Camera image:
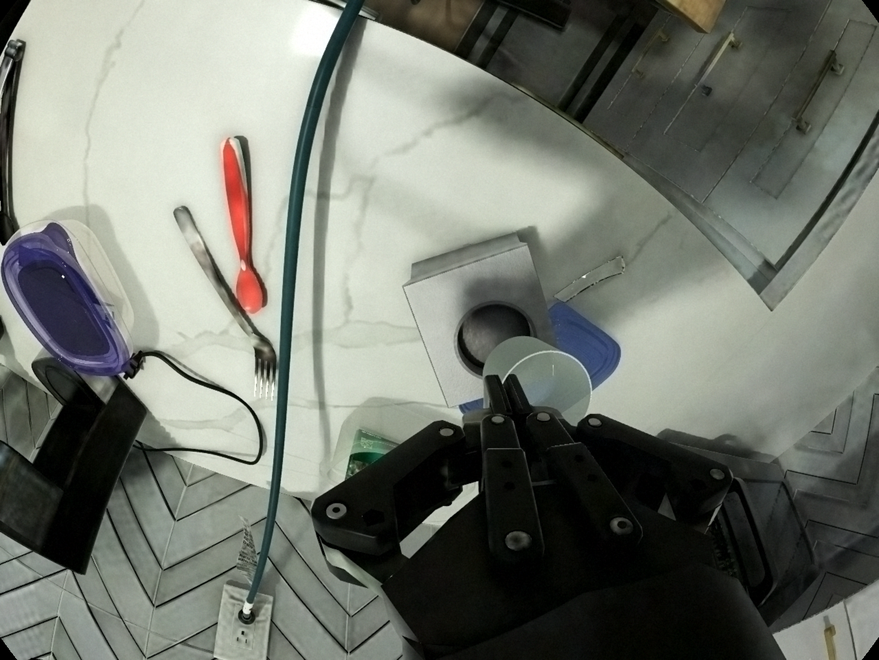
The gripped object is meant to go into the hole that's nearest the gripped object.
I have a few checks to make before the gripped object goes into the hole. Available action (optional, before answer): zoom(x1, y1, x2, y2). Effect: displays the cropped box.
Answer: zoom(410, 300, 610, 500)
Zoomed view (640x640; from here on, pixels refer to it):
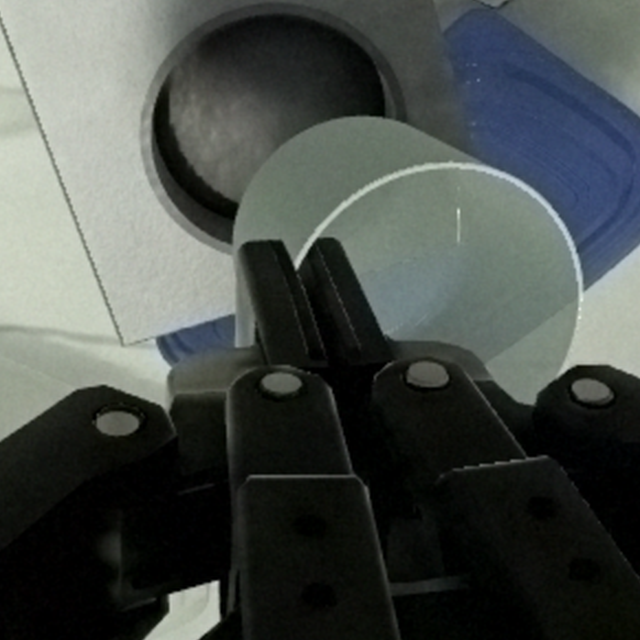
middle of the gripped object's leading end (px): [352, 236]
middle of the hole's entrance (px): [274, 136]
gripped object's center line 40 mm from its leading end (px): [420, 307]
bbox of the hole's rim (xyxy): [150, 13, 396, 251]
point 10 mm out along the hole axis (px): [278, 152]
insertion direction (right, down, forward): [0.08, -0.25, 0.96]
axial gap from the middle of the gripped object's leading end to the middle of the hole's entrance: 14.1 mm
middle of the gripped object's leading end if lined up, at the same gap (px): [280, 159]
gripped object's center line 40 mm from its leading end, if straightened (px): [385, 334]
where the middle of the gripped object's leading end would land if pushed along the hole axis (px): [343, 209]
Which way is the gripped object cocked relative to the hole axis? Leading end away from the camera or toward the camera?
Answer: away
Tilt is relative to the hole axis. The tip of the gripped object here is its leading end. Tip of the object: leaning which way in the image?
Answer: Left
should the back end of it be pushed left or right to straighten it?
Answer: left
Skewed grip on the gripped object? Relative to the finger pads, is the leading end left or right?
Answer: left
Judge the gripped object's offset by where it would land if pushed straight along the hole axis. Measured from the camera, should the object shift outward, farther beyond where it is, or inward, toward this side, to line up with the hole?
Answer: Inward
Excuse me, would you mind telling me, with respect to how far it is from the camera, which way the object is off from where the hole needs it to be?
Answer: Too far from the camera
